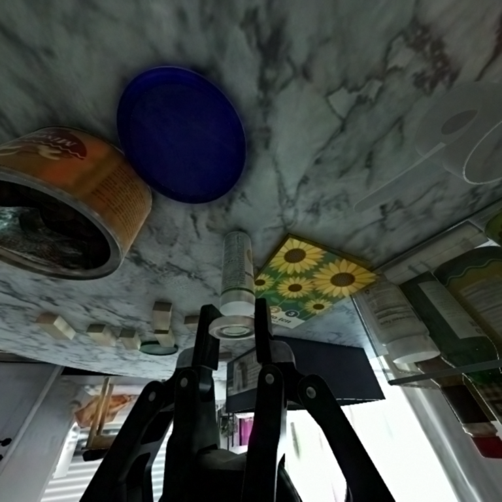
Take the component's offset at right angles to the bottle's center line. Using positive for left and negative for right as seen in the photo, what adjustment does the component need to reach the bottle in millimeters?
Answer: -2 mm
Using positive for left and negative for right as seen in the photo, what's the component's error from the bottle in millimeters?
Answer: +2 mm
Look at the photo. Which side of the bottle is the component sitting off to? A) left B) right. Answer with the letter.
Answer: A
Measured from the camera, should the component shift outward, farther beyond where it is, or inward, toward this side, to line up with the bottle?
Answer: Outward
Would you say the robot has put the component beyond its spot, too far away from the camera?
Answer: No
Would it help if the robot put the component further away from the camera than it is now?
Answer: Yes
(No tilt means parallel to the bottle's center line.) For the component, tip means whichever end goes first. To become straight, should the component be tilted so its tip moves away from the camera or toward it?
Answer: It should be tilted so its tip moves away from the camera.
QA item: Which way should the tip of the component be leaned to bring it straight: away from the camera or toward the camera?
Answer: The tip should be leaned 3.7° away from the camera.
